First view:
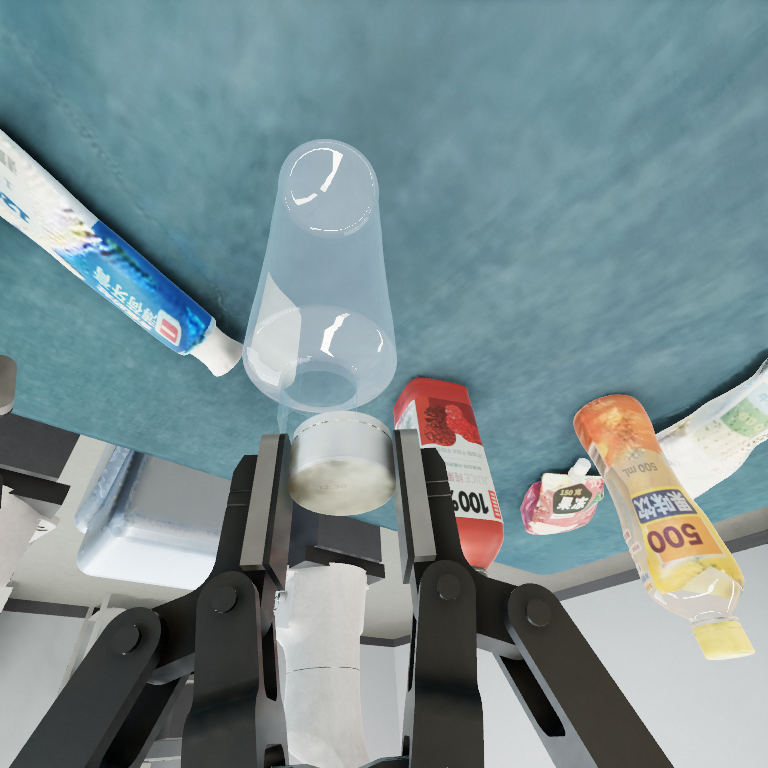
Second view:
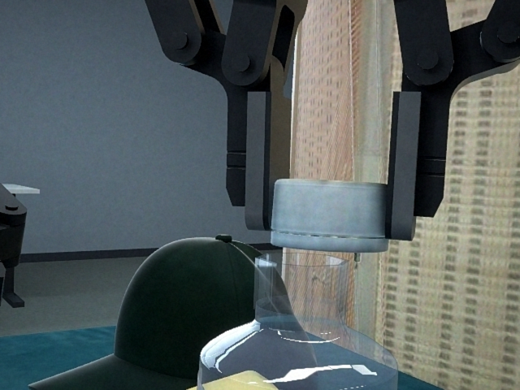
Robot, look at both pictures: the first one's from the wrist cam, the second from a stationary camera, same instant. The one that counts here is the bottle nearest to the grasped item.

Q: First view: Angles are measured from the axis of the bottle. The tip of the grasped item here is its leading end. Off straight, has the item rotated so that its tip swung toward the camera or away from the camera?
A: Away from the camera
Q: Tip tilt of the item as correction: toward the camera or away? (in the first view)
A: As correction, the tip should be tilted 3° toward the camera.
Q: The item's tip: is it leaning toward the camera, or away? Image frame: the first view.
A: away
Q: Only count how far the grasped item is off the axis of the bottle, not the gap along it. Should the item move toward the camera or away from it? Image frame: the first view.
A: toward
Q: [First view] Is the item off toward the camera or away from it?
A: away
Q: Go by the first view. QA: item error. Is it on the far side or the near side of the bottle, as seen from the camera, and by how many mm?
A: Far side, 2.0 mm
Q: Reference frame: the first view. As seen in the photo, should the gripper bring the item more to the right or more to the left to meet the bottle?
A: It should bring it more to the left.
